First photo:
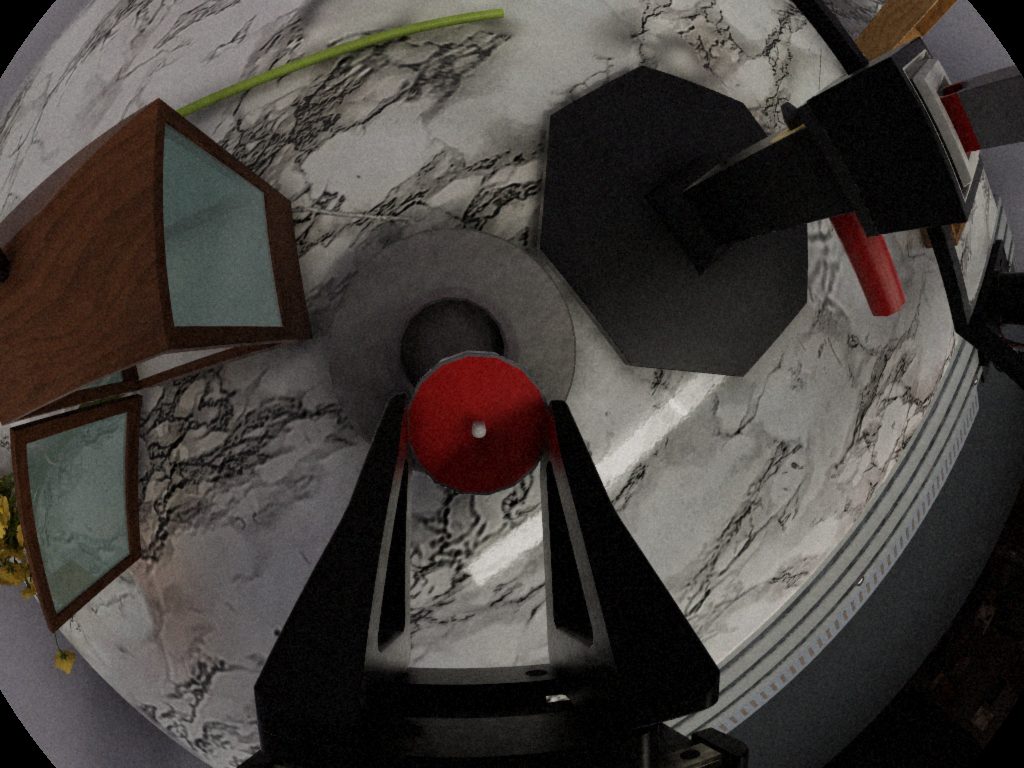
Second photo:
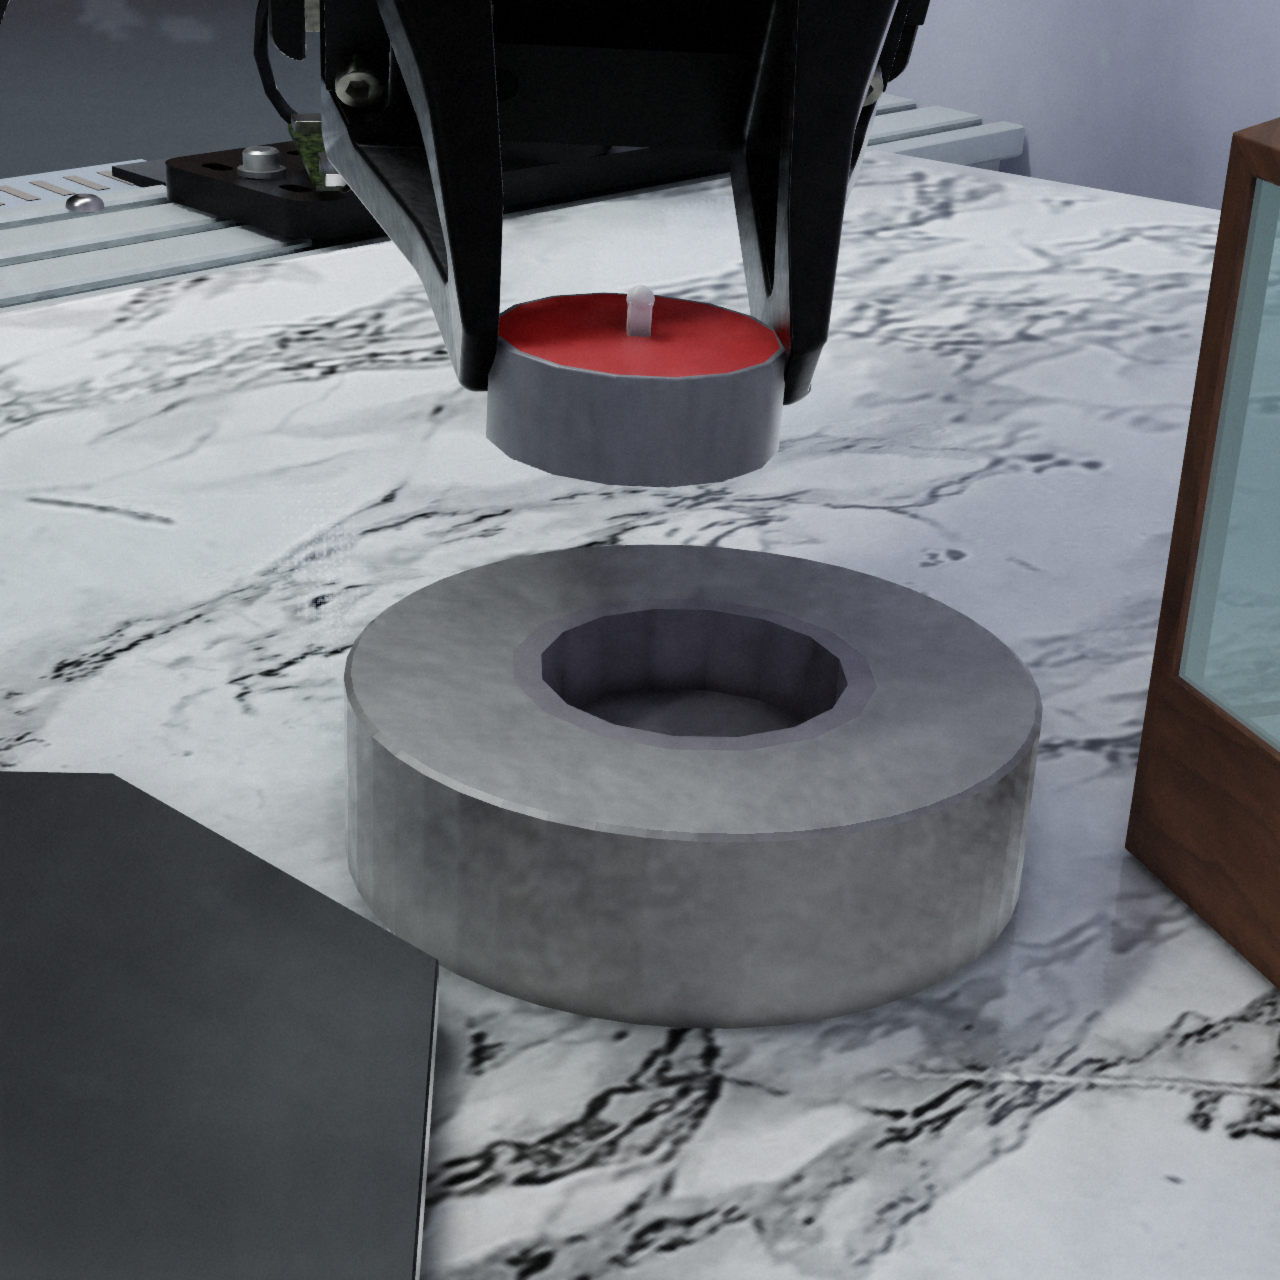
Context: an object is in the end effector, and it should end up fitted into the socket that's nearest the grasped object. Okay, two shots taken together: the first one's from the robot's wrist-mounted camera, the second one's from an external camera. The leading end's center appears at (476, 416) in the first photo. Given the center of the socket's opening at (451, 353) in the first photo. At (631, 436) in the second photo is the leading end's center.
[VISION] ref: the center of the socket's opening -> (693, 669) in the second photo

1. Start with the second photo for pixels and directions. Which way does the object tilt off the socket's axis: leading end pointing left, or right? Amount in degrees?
left, 1 deg
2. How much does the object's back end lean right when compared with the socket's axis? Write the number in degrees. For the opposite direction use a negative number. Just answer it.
1
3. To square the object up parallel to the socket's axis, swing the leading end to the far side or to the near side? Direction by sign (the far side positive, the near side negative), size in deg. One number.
0
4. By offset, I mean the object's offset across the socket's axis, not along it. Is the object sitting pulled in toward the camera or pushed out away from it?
Pushed out away from the camera, 15.6 mm.
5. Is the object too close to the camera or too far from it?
Too far
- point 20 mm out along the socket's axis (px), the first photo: (451, 357)
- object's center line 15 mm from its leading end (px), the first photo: (478, 427)
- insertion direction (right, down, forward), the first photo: [-0.14, -0.13, 0.98]
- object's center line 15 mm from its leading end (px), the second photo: (638, 325)
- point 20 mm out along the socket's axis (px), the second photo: (702, 524)
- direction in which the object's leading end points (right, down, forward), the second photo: [-0.07, 0.91, 0.41]
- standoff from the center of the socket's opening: 25.9 mm
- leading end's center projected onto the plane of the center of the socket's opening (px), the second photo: (623, 617)
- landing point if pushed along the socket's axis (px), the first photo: (472, 401)
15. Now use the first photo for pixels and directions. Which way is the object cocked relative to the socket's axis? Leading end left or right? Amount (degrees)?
right, 1 deg
